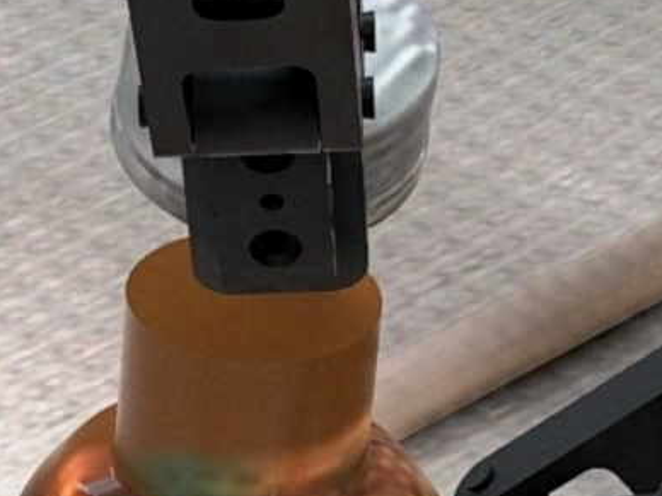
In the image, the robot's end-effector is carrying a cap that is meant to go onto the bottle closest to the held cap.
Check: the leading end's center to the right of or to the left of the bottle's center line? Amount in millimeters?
0.4 mm right
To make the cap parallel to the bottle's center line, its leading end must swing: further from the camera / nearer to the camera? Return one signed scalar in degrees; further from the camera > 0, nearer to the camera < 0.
-14
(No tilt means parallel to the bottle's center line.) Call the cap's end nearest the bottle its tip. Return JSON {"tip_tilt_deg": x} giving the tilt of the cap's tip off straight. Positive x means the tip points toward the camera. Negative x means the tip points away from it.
{"tip_tilt_deg": -14}
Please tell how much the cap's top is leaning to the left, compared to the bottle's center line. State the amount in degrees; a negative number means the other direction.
-4
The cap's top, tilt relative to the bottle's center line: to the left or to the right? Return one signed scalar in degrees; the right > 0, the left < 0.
+4
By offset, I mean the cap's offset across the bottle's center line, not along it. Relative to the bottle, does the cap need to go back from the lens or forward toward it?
Back from the lens, 4.0 mm.
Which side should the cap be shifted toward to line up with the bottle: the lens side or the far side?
the far side
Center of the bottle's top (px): (254, 294)
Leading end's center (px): (267, 136)
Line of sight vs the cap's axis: 47°
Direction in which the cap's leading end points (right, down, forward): [-0.12, 0.71, 0.70]
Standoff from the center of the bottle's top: 26.1 mm
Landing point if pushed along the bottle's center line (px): (256, 310)
